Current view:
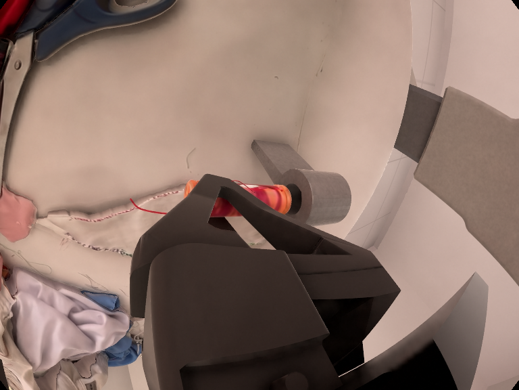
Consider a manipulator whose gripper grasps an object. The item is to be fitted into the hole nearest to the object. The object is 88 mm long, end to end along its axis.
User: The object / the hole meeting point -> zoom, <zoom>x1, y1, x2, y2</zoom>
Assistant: <zoom>170, 130, 330, 290</zoom>
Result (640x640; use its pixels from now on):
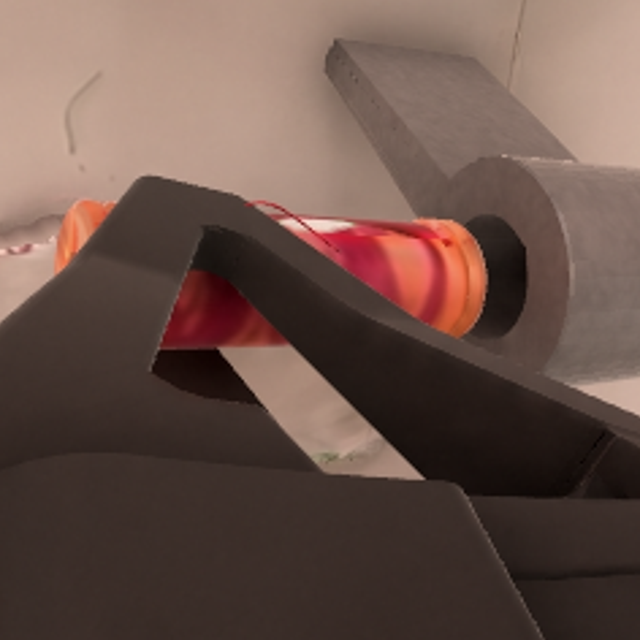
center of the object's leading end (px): (449, 281)
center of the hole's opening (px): (487, 276)
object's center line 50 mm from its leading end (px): (144, 278)
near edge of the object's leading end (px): (491, 280)
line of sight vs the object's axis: 49°
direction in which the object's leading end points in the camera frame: [0.82, 0.02, 0.57]
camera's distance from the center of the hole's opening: 14.2 cm
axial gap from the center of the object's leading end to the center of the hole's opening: 7 mm
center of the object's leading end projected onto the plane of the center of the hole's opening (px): (485, 280)
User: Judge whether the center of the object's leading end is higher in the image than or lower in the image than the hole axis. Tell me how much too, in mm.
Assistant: lower, 1 mm
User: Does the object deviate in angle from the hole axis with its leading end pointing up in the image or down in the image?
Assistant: down
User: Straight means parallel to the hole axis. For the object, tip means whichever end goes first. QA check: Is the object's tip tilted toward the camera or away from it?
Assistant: The tip is tilted 5° away from the camera.
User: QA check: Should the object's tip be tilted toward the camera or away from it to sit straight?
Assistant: The tip should be tilted 5° toward the camera.
